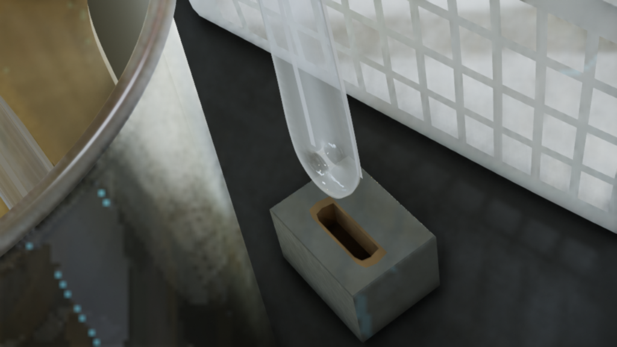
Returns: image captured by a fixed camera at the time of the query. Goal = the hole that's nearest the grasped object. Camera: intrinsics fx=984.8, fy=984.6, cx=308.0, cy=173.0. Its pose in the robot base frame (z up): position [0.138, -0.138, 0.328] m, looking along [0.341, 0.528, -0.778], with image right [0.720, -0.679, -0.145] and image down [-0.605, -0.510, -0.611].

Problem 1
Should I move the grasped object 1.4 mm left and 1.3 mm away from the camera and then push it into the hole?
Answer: No. That move goes the wrong way. Swing the grasped object's upper end 7° towards the camera, pivoting on its lower end. Turn it 6° clockwise, as seen from its upper end. Shift the grasped object 1.4 mm right and 1.3 mm away from the camera. Then guide it straight in.

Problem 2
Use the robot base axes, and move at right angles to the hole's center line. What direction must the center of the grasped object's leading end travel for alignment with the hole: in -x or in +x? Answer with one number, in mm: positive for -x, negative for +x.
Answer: -1.9

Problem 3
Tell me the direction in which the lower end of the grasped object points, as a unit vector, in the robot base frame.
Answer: [-0.06, -0.10, -0.99]

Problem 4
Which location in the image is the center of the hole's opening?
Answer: [346, 231]

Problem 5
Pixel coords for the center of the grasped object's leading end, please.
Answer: [332, 190]

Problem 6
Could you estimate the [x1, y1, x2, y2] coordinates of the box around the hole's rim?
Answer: [317, 204, 377, 259]

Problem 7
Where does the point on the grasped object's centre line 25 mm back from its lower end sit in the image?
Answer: [318, 124]

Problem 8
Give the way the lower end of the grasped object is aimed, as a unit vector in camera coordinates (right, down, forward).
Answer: [0.16, 0.70, 0.70]

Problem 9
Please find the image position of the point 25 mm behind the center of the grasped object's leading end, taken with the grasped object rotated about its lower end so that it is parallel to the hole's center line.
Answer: [320, 132]

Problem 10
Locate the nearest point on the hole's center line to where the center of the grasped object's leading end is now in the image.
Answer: [336, 186]

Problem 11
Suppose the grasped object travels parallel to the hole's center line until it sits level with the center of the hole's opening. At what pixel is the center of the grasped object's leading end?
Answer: [342, 236]

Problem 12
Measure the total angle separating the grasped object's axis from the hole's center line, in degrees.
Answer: 7
